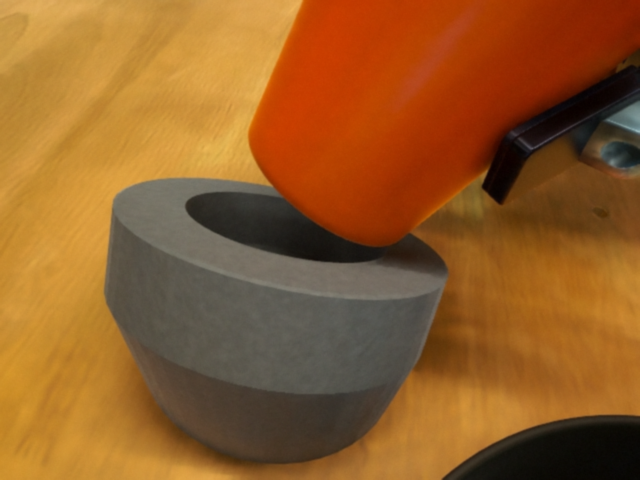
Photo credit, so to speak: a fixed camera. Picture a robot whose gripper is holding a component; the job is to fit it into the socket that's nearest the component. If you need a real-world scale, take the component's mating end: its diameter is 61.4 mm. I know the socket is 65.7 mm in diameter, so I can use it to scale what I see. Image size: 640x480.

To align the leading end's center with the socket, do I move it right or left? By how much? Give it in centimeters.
0.79 cm left

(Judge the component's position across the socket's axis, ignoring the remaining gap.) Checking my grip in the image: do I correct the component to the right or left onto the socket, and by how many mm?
Left, 7.9 mm

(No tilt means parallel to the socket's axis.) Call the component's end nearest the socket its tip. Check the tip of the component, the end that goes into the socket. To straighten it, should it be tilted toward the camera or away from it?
Toward the camera

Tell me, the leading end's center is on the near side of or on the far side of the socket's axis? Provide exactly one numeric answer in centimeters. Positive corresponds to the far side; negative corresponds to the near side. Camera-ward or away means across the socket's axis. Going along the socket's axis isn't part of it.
-0.28

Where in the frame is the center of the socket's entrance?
[289, 221]

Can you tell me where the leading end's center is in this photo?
[323, 186]

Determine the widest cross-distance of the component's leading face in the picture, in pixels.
176

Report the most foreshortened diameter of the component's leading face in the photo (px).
65

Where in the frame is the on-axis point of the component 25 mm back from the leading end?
[373, 121]

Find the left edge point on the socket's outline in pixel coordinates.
[190, 198]

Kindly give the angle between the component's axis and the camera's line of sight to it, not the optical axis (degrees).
69

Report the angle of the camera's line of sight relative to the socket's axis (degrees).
75

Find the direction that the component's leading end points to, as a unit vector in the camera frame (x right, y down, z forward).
[-0.56, 0.69, 0.45]

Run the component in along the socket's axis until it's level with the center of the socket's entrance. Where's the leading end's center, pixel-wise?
[312, 229]

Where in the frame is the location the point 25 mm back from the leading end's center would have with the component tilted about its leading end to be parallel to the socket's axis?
[343, 104]
